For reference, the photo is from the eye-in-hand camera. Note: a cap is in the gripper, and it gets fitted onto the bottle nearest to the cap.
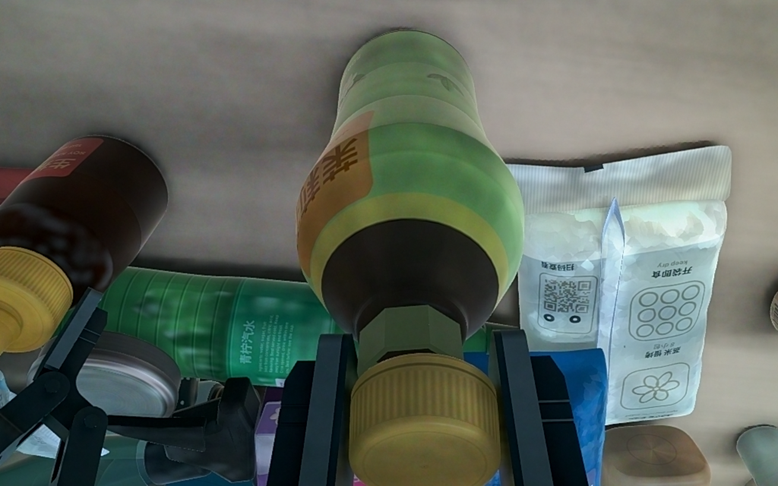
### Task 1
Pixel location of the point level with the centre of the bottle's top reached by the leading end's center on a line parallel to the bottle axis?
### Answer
(422, 373)
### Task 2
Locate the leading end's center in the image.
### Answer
(423, 397)
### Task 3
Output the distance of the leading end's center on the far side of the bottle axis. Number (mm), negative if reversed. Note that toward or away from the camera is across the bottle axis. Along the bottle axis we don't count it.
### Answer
-3
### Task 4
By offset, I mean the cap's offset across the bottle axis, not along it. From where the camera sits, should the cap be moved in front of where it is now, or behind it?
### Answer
behind
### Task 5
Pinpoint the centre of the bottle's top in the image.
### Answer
(412, 383)
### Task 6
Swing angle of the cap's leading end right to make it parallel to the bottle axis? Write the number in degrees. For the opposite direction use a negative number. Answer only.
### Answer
-1
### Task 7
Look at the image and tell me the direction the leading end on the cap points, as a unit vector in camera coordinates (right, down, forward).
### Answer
[0.03, -0.63, 0.77]
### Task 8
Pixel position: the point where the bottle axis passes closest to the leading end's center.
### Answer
(413, 407)
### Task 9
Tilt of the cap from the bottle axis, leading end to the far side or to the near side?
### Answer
Near side
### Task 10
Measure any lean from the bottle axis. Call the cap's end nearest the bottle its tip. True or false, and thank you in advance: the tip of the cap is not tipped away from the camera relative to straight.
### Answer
True
